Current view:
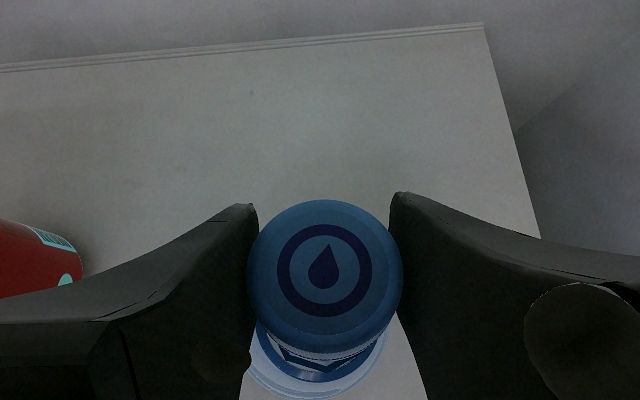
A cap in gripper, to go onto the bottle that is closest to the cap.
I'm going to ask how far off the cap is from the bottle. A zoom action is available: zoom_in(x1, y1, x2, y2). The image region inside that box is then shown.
zoom_in(200, 130, 470, 400)
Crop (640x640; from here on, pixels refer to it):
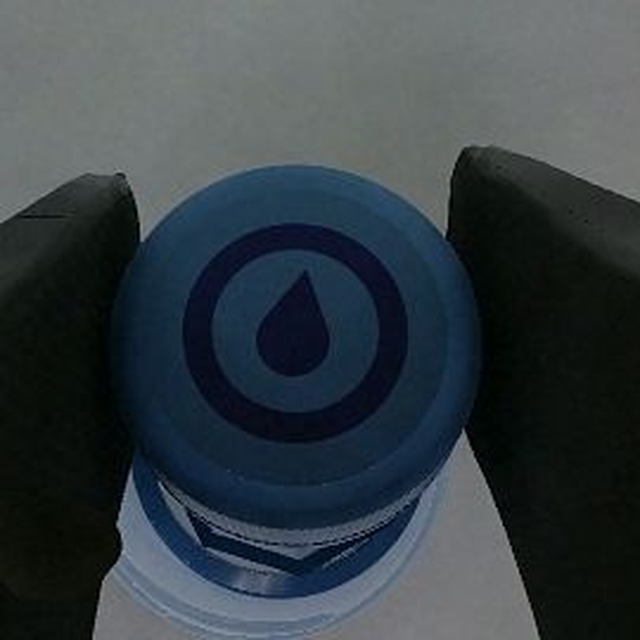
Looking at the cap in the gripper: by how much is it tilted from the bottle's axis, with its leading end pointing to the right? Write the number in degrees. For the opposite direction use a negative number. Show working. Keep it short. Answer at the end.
Leading end at [295, 368]
10 mm back along its center line: [295, 339]
If it were straight, that would be at [302, 361]
The difference has a component of 7.3 px to the left
At about 12.0 px/mm, that's 7.3 / 12.0 = 0.6 mm
Its tail end leans asin(0.6 / 10) = 3° that way, so its leading end points to the right
So: 3
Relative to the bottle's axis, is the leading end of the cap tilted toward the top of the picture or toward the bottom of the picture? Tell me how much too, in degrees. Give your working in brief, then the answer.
Leading end at [295, 368]
10 mm back along its center line: [295, 339]
If it were straight, that would be at [302, 361]
The difference has a component of 22.1 px toward the top of the picture
At about 12.2 px/mm, that's 22.1 / 12.2 = 1.8 mm
Its tail end leans asin(1.8 / 10) = 10° that way, so its leading end points toward the bottom of the picture
So: Down, 10°
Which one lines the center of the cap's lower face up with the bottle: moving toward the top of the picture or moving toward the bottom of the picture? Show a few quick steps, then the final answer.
Leading end at [295, 368], bottle at [287, 436]
Gap along the axis ≈ 6.5 mm
Pushed straight on, it lands at [291, 372]
Its miss has a component of 64.3 px toward the top of the picture
Scale that way ≈ 10.48 px/mm
Offset = 64.3 / 10.48 = 6.1 mm
So: Down
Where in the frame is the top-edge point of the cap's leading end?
[294, 212]
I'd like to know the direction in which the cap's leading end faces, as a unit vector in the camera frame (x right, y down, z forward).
[0.01, 0.43, 0.90]
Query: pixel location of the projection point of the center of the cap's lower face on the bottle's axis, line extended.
[291, 437]
